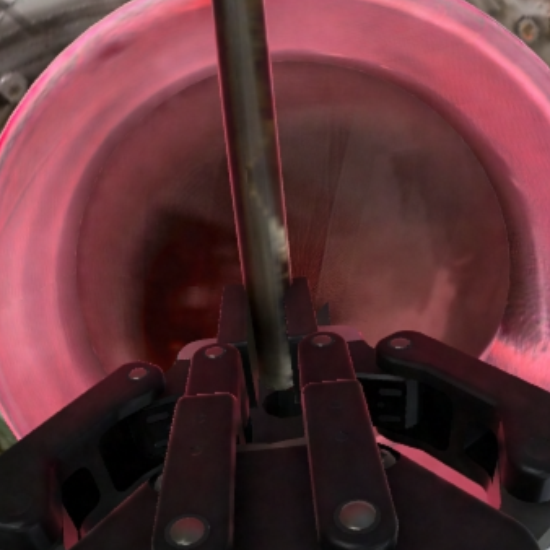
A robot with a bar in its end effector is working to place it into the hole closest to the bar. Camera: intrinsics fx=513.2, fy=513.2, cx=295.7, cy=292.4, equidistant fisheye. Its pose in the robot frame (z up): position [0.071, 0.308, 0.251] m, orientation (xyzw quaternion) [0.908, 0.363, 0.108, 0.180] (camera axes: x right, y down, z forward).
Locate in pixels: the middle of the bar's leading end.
(280, 385)

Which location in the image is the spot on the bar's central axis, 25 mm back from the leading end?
(272, 319)

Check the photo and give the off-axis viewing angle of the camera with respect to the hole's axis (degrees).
54

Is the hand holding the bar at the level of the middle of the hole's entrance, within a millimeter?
No

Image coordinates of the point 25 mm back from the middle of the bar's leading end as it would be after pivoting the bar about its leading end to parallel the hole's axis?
(274, 320)

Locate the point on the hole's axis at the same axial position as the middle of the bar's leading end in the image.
(285, 388)

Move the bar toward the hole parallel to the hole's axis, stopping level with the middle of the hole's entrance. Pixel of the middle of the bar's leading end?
(281, 400)

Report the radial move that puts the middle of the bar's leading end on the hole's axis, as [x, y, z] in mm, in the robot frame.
[1.2, 1.3, 1.5]

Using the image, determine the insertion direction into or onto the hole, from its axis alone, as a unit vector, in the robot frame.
[0.74, -0.67, 0.00]

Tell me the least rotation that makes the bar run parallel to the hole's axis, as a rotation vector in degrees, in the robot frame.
[2, 2, -2]

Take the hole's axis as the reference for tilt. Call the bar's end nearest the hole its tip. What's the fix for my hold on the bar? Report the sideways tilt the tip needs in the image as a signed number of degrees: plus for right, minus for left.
-2°

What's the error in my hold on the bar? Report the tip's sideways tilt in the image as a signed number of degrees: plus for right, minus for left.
2°

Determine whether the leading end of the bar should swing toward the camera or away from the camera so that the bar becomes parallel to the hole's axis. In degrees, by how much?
3 degrees away

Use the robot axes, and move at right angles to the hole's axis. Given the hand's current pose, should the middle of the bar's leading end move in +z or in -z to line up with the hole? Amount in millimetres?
2 mm +z

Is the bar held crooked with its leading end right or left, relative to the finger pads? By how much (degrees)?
0 degrees

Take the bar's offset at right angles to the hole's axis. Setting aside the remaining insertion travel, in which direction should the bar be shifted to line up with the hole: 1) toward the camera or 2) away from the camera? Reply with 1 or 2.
1

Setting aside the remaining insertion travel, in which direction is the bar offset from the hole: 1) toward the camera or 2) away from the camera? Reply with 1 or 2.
2
